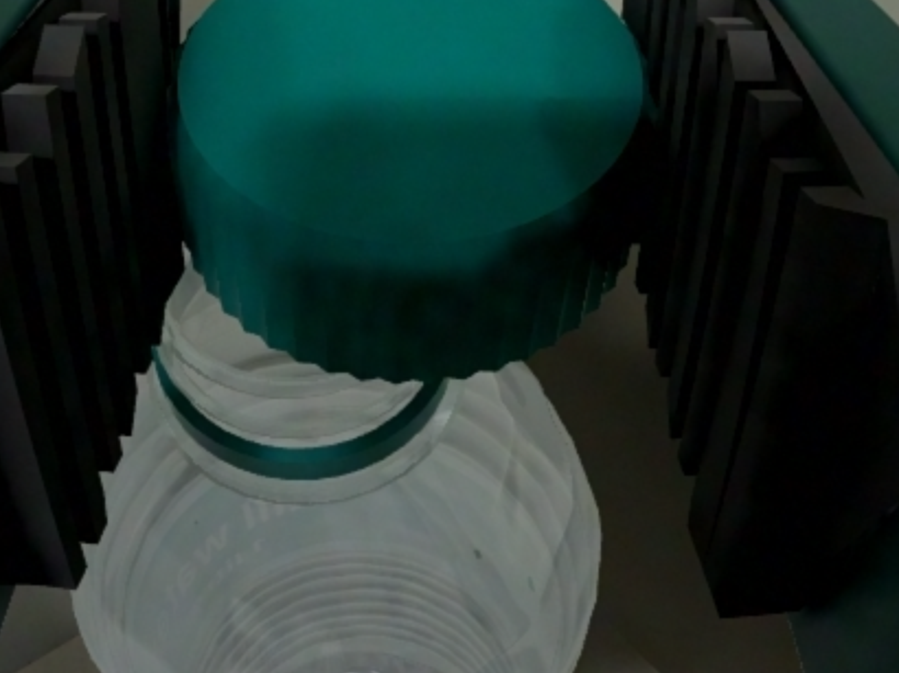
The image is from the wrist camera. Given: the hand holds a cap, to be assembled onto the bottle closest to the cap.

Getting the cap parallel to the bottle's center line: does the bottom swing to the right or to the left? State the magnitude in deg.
right, 1 deg
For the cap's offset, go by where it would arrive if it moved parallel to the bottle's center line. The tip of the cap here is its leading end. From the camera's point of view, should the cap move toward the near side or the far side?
Toward the far side.
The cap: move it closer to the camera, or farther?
Farther
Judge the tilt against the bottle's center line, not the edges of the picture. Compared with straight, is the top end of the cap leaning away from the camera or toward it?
Away
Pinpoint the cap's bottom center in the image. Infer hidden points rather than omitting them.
(409, 191)
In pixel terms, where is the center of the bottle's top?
(293, 259)
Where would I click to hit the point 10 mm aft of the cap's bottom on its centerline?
(410, 86)
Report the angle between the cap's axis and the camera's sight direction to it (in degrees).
42 deg
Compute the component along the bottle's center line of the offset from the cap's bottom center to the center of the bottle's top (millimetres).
21.9 mm
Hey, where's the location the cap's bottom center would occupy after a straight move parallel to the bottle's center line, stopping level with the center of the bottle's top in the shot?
(408, 352)
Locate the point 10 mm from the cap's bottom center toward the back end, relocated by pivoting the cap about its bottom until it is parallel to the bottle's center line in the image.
(409, 91)
